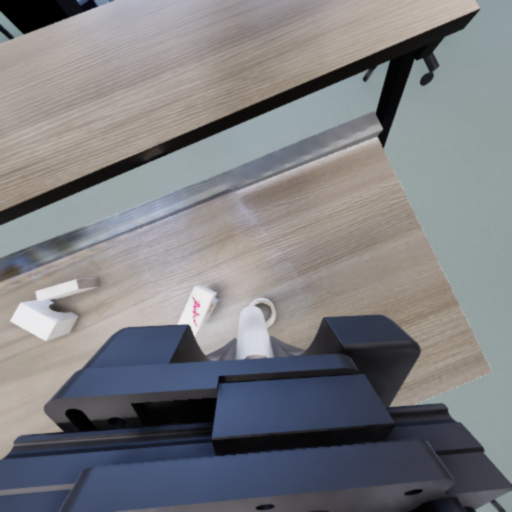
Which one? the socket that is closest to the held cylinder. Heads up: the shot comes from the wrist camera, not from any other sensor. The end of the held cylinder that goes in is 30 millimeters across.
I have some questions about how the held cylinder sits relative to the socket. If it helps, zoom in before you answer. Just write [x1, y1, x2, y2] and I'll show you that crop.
[200, 280, 300, 380]
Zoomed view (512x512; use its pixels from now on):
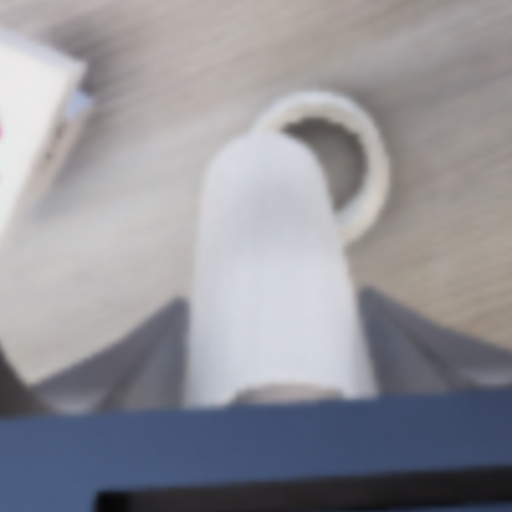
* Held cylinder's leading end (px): (264, 192)
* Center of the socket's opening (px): (314, 175)
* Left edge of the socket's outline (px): (255, 175)
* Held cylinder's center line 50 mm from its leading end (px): (272, 311)
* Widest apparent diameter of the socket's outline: 119 px
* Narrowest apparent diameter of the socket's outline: 116 px
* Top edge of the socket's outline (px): (314, 115)
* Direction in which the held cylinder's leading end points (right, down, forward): [-0.05, -0.05, 1.00]
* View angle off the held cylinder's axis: 24 deg
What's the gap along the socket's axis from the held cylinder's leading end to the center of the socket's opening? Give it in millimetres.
Unclear from this far: roughly 32 to 58 mm. A closer look would settle it.
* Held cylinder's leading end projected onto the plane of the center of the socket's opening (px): (270, 153)
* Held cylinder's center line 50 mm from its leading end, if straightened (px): (252, 276)
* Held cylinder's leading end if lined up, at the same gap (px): (317, 219)
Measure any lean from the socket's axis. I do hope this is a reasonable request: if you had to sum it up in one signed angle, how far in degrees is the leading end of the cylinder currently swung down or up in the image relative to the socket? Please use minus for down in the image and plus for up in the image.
+7°
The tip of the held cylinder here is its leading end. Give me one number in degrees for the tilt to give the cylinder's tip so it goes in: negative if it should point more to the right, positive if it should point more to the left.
-4°
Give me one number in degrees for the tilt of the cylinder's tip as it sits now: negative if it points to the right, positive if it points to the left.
+4°
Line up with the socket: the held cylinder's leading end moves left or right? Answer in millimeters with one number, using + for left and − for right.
-13
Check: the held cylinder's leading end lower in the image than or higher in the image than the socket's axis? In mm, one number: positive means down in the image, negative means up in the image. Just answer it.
-6
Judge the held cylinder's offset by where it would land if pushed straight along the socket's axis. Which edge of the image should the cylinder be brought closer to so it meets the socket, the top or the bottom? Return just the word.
bottom
